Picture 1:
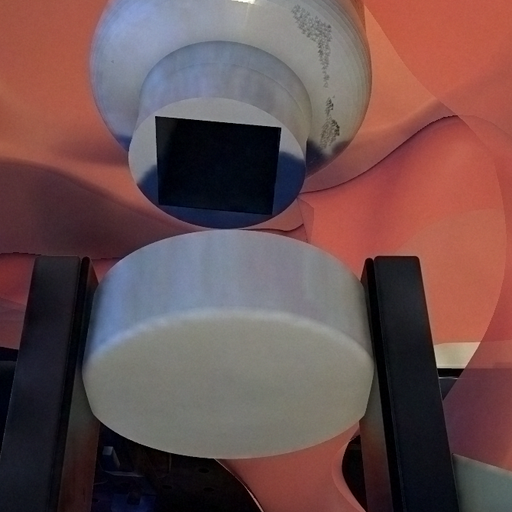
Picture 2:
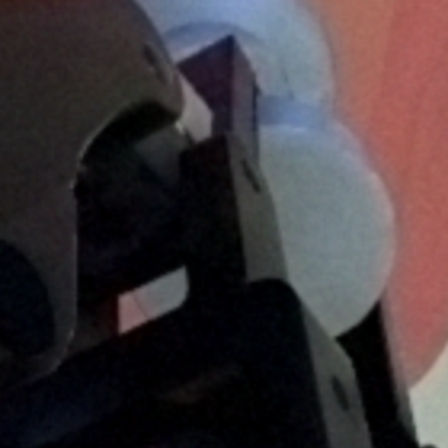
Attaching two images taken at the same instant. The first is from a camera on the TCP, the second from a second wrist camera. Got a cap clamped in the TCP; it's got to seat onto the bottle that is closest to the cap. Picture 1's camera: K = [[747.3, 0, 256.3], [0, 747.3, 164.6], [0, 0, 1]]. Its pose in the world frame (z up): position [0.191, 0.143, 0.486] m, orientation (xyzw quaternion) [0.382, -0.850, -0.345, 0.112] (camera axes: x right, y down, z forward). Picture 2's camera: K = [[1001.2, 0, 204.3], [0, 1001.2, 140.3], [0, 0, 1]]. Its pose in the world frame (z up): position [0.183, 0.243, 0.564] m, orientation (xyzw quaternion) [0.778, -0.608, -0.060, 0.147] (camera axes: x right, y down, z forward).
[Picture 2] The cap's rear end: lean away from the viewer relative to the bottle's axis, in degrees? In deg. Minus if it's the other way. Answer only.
5

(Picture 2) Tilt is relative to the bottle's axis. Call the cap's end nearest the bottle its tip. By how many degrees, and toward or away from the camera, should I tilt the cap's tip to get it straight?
5 degrees, away from the camera.

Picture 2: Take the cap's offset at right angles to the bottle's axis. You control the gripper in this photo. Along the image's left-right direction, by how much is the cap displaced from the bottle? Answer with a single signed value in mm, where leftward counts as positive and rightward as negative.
-1.2 mm

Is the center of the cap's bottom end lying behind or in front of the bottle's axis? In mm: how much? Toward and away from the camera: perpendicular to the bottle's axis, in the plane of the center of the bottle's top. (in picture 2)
behind, 5.5 mm

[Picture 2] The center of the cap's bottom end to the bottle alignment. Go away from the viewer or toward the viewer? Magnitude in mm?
toward, 5.5 mm
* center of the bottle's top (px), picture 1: [216, 168]
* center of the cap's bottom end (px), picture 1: [231, 318]
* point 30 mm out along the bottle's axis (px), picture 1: [193, 308]
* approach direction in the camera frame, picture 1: [0.07, -0.67, 0.74]
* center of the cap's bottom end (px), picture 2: [251, 214]
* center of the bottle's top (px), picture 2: [213, 126]
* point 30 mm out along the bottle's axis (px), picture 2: [232, 182]
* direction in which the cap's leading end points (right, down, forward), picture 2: [-0.09, -0.39, 0.92]
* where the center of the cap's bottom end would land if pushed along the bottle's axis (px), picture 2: [229, 151]
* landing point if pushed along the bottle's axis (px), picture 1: [248, 170]
